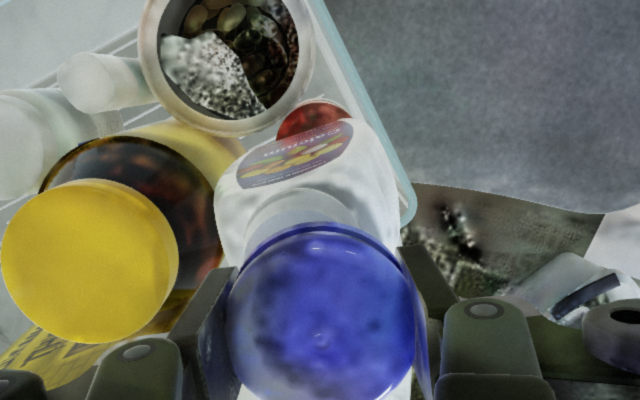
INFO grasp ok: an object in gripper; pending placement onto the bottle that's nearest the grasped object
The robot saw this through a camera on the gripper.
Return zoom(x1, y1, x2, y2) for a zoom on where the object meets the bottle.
zoom(170, 140, 420, 390)
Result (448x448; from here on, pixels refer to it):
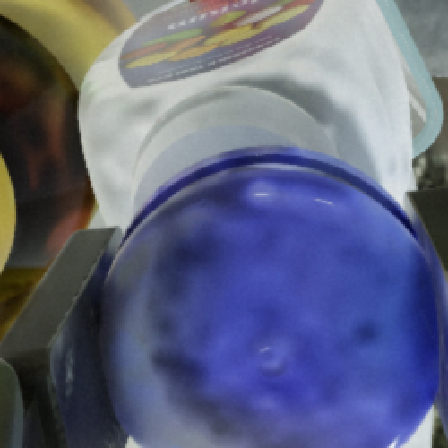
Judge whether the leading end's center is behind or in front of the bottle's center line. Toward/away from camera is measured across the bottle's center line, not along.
behind
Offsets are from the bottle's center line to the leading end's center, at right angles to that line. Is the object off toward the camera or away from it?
away
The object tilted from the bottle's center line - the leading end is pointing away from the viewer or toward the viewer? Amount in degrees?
toward, 1°
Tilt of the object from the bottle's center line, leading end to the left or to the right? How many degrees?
0°
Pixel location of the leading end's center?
(271, 297)
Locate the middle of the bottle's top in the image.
(234, 224)
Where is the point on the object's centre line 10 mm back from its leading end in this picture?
(271, 336)
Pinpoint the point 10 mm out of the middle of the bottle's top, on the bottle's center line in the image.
(232, 251)
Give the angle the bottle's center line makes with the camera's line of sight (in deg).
21°
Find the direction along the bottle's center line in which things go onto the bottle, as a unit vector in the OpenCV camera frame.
[0.00, -0.23, 0.97]
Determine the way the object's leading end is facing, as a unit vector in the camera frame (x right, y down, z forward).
[0.00, -0.25, 0.97]
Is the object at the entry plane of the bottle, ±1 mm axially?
no
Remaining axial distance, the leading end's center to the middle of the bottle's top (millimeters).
20.7 mm
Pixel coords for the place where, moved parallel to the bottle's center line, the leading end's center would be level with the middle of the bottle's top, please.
(270, 236)
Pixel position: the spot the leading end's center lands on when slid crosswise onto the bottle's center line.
(229, 283)
